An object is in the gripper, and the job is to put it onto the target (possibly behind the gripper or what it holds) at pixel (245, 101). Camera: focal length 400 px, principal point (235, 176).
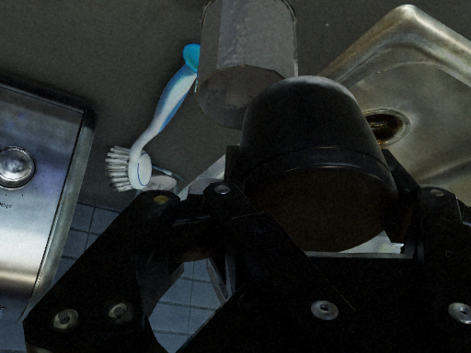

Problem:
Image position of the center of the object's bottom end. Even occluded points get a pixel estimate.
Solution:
(300, 121)
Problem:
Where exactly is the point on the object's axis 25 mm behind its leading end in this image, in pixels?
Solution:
(305, 163)
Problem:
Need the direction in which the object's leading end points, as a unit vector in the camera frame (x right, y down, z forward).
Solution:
[0.01, -0.77, 0.64]
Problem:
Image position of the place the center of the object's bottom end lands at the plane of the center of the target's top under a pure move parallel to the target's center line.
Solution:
(299, 95)
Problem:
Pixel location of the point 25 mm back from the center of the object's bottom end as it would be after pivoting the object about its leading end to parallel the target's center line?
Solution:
(302, 171)
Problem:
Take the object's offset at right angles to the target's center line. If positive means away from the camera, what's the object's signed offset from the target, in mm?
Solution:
-3.5 mm
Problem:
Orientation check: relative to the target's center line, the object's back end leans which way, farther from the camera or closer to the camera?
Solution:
Closer
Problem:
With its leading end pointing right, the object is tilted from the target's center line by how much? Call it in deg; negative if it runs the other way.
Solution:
-3
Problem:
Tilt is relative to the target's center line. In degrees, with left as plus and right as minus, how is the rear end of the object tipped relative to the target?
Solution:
-3°
